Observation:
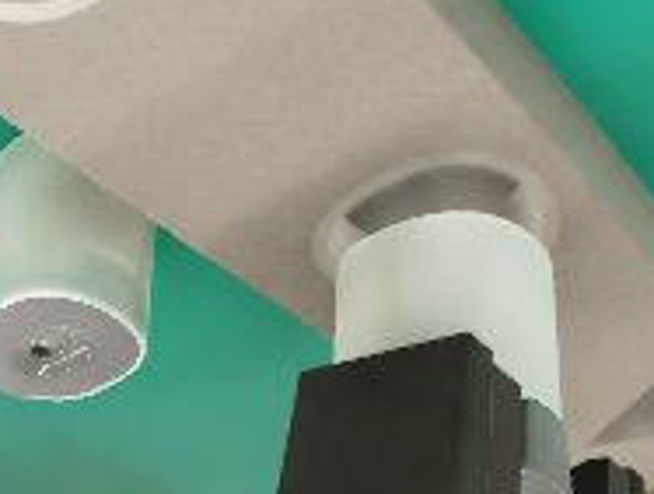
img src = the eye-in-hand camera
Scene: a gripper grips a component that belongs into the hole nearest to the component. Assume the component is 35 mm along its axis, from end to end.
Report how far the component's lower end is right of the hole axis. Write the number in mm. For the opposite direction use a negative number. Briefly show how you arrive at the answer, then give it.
Leading end at [445, 273], hole at [437, 239]
Gap along the axis ≈ 7.6 mm
Pushed straight in, it lands at [437, 233]
Its miss has a component of 1.4 px right
Scale that way ≈ 6.81 px/mm
Offset = 1.4 / 6.81 = 0.2 mm
Answer: 0.2
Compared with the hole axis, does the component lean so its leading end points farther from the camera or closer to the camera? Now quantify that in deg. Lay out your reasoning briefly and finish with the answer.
If it were straight, the component would be seen about 52° from end-on
It's seen about 57° from end-on
Its tail end leans 57 - 52 = 5° farther from the camera, so its leading end points closer to the camera
Answer: Closer, 5 deg
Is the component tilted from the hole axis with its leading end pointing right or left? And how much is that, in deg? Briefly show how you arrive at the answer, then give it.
Leading end at [445, 273]
10 mm back along its center line: [445, 334]
If it were straight, that would be at [455, 331]
The difference has a component of 10.0 px left
At about 7.36 px/mm, that's 10.0 / 7.36 = 1.4 mm
Its tail end leans asin(1.4 / 10) = 8° that way, so its leading end points right
Answer: Right, 8 deg
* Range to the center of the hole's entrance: 14.6 cm
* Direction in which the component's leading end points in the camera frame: [0.01, -0.83, 0.55]
